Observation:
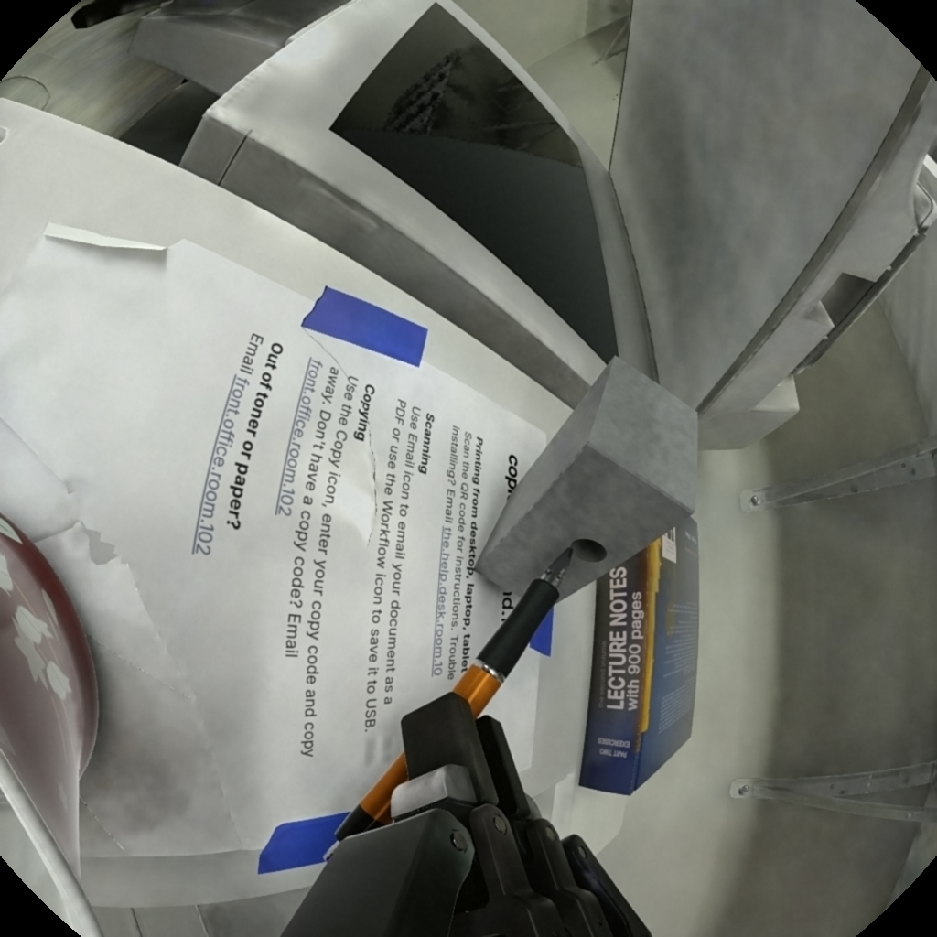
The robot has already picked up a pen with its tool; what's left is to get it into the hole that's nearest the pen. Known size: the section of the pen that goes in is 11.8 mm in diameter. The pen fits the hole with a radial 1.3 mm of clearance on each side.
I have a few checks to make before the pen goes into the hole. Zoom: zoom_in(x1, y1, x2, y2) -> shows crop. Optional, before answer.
zoom_in(460, 470, 640, 650)
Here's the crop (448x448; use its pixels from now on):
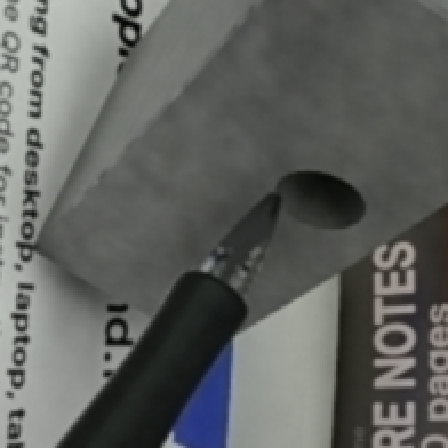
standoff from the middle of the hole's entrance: 2.3 mm
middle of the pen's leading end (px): [275, 197]
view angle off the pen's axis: 62°

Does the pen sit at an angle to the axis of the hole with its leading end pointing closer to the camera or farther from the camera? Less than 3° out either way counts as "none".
closer

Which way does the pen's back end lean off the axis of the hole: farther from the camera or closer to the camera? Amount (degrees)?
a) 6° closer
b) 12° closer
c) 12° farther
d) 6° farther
d
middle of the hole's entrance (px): [319, 201]
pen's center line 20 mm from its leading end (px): [208, 303]
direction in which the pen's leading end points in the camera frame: [0.58, -0.66, 0.48]

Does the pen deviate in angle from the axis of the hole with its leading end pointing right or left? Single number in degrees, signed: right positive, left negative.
12

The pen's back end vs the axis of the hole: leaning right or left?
left

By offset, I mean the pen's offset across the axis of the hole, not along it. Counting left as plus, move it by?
-6.5 mm

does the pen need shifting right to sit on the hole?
yes
